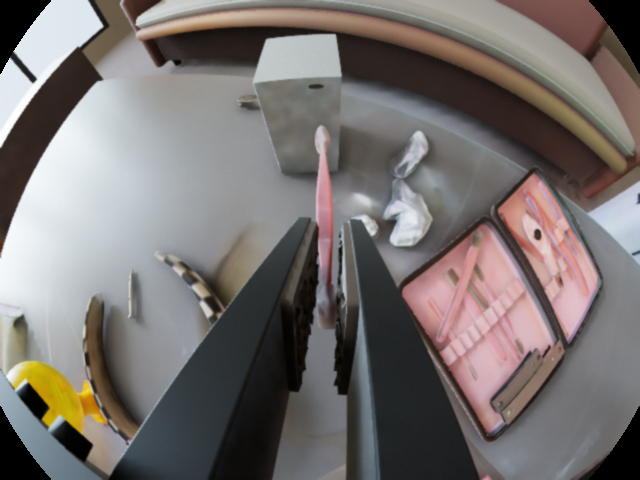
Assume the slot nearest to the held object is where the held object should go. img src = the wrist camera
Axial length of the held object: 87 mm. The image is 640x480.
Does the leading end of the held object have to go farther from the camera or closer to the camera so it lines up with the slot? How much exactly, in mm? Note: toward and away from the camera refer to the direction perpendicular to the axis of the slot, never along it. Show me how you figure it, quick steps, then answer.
Leading end at (321, 126), slot at (316, 86)
Gap along the axis ≈ 23.2 mm
Pushed straight in, it lands at (320, 96)
Its miss has a component of 9.8 px farther from the camera
Scale that way ≈ 1.44 px/mm
Offset = 9.8 / 1.44 = 6.8 mm
Final answer: 6.8 mm closer
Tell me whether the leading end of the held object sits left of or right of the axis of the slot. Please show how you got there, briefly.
Leading end at (321, 126), slot at (316, 86)
Gap along the axis ≈ 23.2 mm
Pushed straight in, it lands at (320, 96)
Its miss has a component of 4.6 px right
Scale that way ≈ 1.95 px/mm
Offset = 4.6 / 1.95 = 2.4 mm
Final answer: Right
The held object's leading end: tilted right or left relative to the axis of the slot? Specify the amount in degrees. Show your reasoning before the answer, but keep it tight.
Leading end at (321, 126)
50 mm back along its center line: (325, 225)
If it were straight, that would be at (323, 226)
The difference has a component of 2.2 px right
At about 2.68 px/mm, that's 2.2 / 2.68 = 0.8 mm
Its tail end leans asin(0.8 / 50) = 1° that way, so its leading end points left
Final answer: 1° left
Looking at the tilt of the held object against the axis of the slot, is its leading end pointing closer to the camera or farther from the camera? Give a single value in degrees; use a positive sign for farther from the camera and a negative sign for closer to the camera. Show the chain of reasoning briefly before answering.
If it were straight, the held object would be seen about 46° from end-on
It's seen about 46° from end-on
Its tail end leans 46 - 46 = 0°
Final answer: 0
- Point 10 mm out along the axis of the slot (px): (316, 98)
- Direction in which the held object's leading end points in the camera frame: [-0.03, -0.95, 0.31]
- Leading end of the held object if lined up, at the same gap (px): (316, 116)
